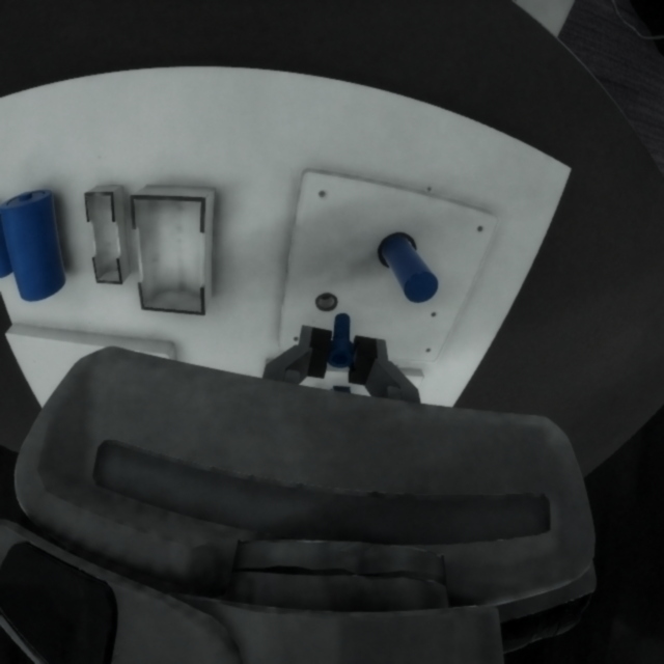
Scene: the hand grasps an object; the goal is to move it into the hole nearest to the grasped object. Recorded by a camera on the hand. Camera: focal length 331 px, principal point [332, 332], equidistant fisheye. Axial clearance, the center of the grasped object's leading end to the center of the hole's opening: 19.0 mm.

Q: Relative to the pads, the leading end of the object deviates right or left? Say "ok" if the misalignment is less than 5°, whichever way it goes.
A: ok

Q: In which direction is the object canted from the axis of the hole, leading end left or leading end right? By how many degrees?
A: 10° right

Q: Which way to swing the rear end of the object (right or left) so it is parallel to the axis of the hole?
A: Right

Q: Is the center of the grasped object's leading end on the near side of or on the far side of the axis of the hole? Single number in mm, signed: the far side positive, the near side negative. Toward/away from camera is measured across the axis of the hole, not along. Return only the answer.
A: -0.4

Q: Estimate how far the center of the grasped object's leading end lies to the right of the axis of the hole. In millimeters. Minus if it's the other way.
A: 6.9

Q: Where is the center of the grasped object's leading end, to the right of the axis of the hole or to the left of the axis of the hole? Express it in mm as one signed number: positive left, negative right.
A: -6.9

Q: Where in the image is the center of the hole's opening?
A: [326, 302]

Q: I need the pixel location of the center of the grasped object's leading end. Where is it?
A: [342, 319]

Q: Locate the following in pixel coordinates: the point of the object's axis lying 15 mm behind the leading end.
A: [341, 339]

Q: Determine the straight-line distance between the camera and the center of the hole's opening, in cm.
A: 19.0 cm

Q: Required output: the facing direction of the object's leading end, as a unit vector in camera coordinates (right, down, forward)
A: [0.06, -0.69, 0.72]

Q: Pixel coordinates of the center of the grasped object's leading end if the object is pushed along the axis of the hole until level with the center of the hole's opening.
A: [338, 299]

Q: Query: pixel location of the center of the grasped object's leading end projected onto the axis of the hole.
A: [329, 322]
